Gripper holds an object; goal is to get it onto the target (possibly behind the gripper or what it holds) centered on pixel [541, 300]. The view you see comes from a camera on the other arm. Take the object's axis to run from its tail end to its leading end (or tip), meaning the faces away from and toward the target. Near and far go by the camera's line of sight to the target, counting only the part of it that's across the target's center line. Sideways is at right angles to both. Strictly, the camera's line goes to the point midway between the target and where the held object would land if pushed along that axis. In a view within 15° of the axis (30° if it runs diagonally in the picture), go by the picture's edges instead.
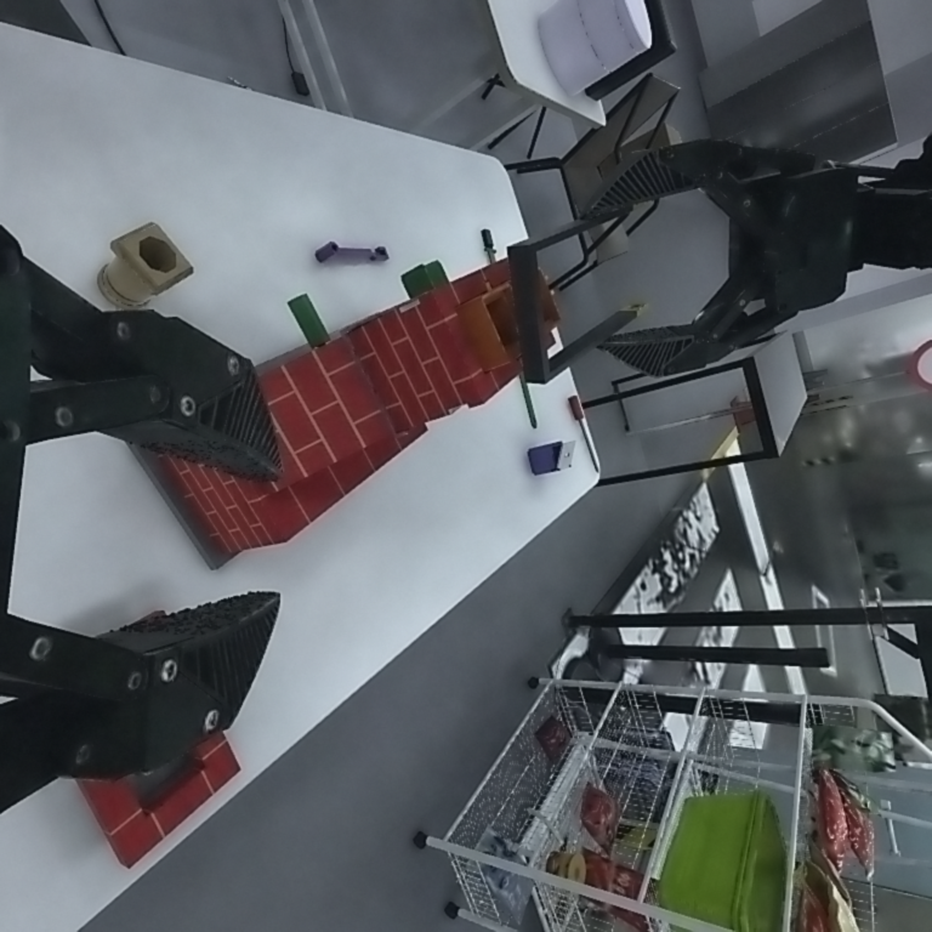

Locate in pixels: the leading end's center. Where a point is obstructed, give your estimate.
(580, 283)
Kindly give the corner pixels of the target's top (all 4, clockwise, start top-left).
(515, 277), (540, 264), (563, 321), (541, 339)
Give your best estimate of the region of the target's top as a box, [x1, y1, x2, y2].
[515, 264, 563, 339]
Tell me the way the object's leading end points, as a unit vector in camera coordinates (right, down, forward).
[-0.78, -0.16, 0.60]
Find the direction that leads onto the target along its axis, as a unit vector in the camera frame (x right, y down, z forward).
[-0.77, 0.19, 0.61]
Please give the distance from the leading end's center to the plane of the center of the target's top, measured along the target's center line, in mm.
30.5
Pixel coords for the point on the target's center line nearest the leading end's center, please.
(581, 283)
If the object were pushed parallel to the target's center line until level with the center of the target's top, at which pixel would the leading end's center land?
(540, 300)
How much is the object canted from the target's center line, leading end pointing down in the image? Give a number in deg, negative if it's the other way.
-19
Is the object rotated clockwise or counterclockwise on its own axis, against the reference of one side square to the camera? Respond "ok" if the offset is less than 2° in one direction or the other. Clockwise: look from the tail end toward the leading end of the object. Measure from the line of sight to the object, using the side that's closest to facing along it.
counterclockwise
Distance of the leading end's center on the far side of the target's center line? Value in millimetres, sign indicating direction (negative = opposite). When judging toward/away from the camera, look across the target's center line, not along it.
-0.5
